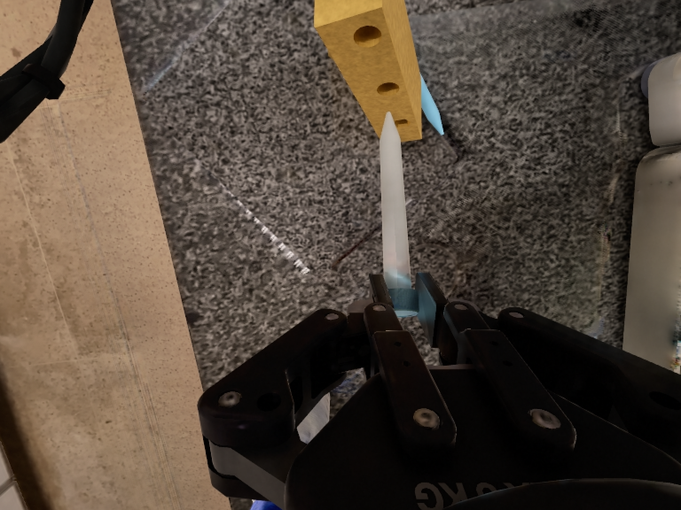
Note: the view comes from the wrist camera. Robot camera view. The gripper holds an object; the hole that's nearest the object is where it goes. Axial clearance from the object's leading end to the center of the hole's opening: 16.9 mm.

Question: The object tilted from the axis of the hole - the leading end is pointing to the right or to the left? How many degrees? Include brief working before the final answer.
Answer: Leading end at [388, 113]
50 mm back along its center line: [391, 177]
If it were straight, that would be at [388, 186]
The difference has a component of 3.2 px to the right
At about 1.61 px/mm, that's 3.2 / 1.61 = 2.0 mm
Its rear end leans asin(2.0 / 50) = 2° that way, so its leading end points to the left
Answer: Left, 2°

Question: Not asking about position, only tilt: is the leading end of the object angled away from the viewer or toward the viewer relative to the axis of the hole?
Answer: Away
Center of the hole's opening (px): [388, 89]
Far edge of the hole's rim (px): [388, 95]
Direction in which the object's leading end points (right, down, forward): [0.01, -0.94, 0.35]
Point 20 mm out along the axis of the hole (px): [388, 118]
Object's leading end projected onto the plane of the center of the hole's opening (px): [388, 89]
